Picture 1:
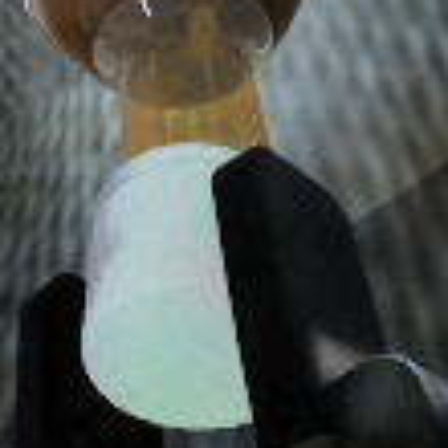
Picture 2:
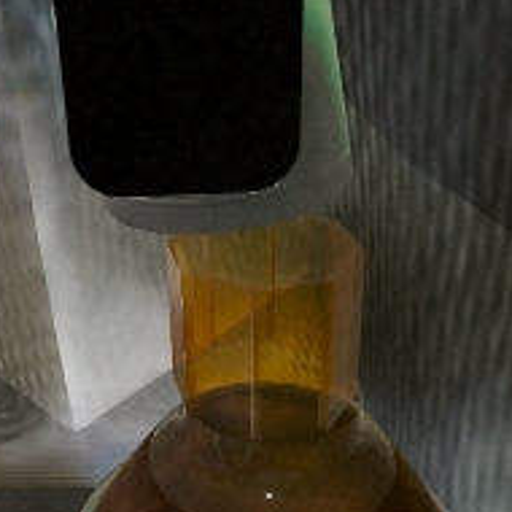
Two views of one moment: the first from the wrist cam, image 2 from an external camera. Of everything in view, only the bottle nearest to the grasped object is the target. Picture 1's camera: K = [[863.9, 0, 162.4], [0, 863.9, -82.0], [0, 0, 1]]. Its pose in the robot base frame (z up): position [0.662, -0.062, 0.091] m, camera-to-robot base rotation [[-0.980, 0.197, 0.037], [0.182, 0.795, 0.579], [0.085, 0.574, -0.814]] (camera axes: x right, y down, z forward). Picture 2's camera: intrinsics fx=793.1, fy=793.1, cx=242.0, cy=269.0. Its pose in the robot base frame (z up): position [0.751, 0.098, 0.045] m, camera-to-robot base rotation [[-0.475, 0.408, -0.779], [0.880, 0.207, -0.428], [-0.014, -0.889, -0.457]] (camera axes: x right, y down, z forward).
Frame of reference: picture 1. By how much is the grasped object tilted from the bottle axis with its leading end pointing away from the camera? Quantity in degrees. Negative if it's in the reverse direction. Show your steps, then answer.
Leading end at (193, 217)
20 mm back along its center line: (197, 337)
If it were straight, that would be at (209, 344)
The difference has a component of 8.0 px towards the camera
At about 3.97 px/mm, that's 8.0 / 3.97 = 2.0 mm
Its tail end leans asin(2.0 / 20) = 6° that way, so its leading end points away from the camera
Answer: 6
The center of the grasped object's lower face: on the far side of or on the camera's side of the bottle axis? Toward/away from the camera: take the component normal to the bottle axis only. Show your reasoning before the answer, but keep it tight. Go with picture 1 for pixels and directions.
Picture 1: leading end at (193, 217), bottle at (203, 185)
Picture 2: leading end at (227, 183), bottle at (263, 244)
Let g be the gap along the axis, d the offset away from picture 1's camera, and s the offset to the right in picture 1
s ≈ -2.3 mm
In picture 1 it looks 4.4 mm out along the axis: 0.8 g + 0.6 d + 0.01 s = 4.4
In picture 2 it looks 7.6 mm out along the axis: 0.9 g - 0.22 d + 0.37 s = 7.6
Solving: g = 8.4 mm, d = -3.9 mm
Answer: Camera's side
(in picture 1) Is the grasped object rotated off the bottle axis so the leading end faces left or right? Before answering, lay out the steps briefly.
Leading end at (193, 217)
20 mm back along its center line: (197, 337)
If it were straight, that would be at (209, 344)
The difference has a component of 11.5 px left
At about 7.5 px/mm, that's 11.5 / 7.5 = 1.5 mm
Its tail end leans asin(1.5 / 20) = 4° that way, so its leading end points right
Answer: Right
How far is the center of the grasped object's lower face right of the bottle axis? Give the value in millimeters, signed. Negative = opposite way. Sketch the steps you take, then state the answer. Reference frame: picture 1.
Leading end at (193, 217), bottle at (203, 185)
Gap along the axis ≈ 8.4 mm
Pushed straight on, it lands at (187, 172)
Its miss has a component of 14.2 px left
Scale that way ≈ 6.17 px/mm
Offset = 14.2 / 6.17 = 2.3 mm
Answer: -2.3
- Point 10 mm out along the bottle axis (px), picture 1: (211, 239)
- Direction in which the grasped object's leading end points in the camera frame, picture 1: [0.00, -0.50, 0.87]
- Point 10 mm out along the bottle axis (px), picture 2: (263, 171)
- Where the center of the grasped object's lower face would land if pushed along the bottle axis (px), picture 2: (228, 244)
